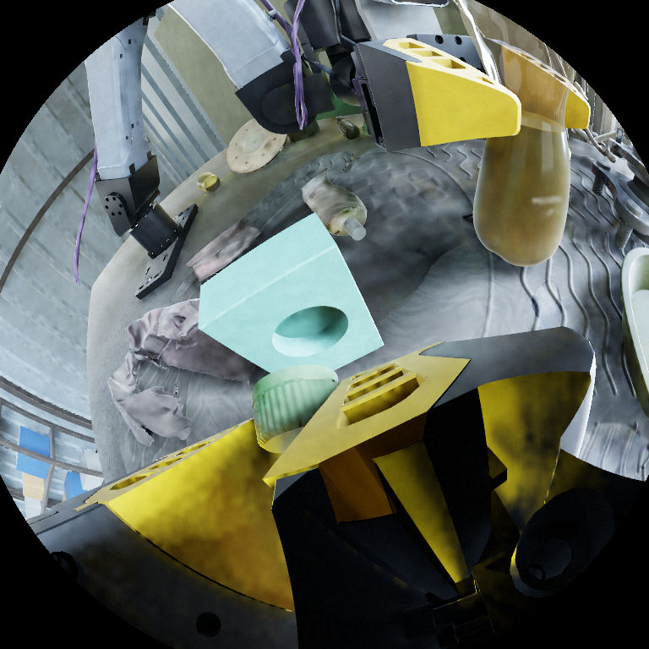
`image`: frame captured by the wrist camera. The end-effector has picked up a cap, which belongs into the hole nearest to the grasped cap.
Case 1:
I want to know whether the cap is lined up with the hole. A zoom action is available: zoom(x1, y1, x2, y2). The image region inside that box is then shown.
zoom(190, 240, 420, 470)
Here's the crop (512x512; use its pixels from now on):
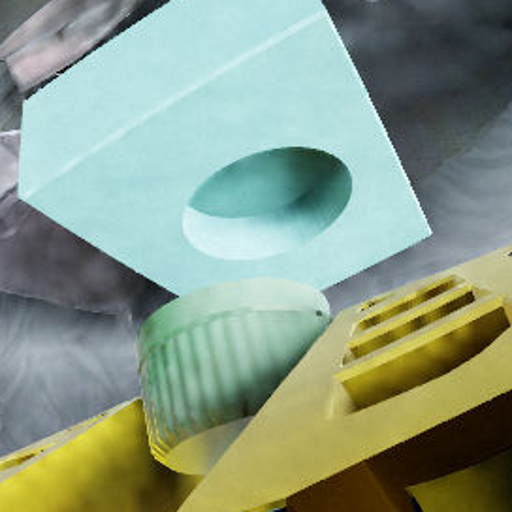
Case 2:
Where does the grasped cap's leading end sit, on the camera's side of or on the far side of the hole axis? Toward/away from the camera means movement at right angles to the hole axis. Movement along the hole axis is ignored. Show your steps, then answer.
Leading end at (233, 335), hole at (269, 209)
Gap along the axis ≈ 22.0 mm
Pushed straight in, it lands at (202, 216)
Its miss has a component of 12.9 px towards the camera
Scale that way ≈ 3.49 px/mm
Offset = 12.9 / 3.49 = 3.7 mm
Answer: Camera's side
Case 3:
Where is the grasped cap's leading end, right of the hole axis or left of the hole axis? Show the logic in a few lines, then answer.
Leading end at (233, 335), hole at (269, 209)
Gap along the axis ≈ 22.0 mm
Pushed straight in, it lands at (202, 216)
Its miss has a component of 66.8 px left
Scale that way ≈ 5.94 px/mm
Offset = 66.8 / 5.94 = 11.2 mm
Answer: Left
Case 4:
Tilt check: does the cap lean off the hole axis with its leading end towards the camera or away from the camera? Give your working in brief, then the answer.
If it were straight, the cap would be seen about 66° from end-on
It's seen about 63° from end-on
Its back end leans 66 - 63 = 3° towards the camera, so its leading end points away from the camera
Answer: Away
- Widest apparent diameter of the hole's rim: 176 px
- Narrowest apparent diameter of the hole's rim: 103 px
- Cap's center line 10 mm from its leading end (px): (249, 397)
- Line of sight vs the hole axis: 55°
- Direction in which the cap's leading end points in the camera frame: [-0.28, -0.71, 0.64]
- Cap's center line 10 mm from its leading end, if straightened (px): (251, 398)
